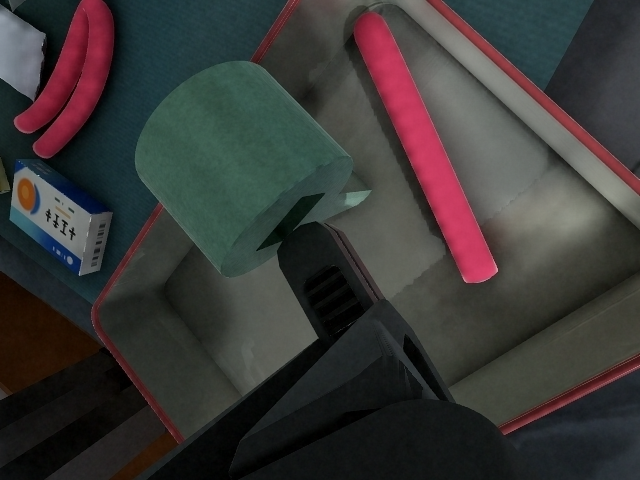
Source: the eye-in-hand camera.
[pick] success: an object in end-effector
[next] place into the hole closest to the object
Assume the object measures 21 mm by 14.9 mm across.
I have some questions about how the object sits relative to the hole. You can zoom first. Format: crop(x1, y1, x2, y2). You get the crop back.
crop(230, 150, 420, 340)
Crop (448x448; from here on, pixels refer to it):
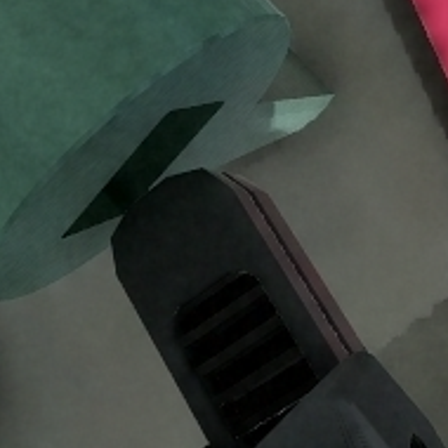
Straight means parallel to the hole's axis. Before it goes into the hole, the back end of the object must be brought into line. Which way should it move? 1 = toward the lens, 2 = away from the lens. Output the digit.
2
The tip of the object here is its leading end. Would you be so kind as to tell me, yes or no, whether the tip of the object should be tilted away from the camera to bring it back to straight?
No
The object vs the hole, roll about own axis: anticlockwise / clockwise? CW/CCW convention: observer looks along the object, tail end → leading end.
clockwise
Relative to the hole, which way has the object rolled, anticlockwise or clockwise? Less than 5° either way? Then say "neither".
clockwise
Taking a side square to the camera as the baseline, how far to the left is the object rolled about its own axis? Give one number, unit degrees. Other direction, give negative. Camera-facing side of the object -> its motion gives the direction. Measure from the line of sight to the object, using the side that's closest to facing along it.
22
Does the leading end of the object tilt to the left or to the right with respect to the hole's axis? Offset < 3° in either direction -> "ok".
right
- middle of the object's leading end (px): [170, 193]
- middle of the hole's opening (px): [145, 167]
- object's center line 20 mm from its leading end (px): [241, 313]
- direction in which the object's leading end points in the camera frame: [-0.50, -0.83, 0.27]
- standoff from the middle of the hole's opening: 5 mm
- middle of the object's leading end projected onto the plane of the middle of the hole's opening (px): [146, 167]
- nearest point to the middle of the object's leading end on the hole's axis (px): [169, 194]
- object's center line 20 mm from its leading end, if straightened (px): [265, 297]
